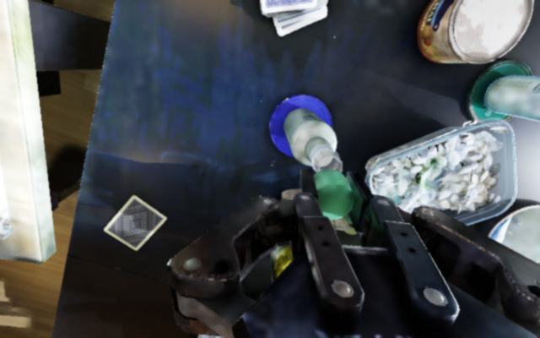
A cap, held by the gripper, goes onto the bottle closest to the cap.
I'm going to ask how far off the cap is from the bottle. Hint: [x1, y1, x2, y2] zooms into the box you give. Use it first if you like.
[260, 130, 360, 230]
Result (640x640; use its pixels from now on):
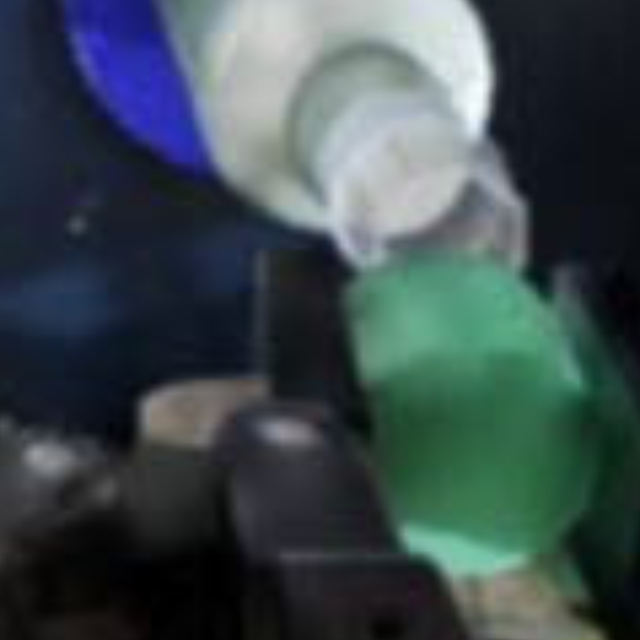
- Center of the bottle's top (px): (448, 243)
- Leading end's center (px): (432, 359)
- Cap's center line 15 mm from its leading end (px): (455, 434)
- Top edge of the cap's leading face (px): (443, 248)
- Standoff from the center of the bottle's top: 36.1 mm
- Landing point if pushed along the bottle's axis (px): (359, 230)
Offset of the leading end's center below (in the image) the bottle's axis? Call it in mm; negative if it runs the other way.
-1.9
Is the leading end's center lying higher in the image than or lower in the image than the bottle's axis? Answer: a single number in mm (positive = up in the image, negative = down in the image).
1.9
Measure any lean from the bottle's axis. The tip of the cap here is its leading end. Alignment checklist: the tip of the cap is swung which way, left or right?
right
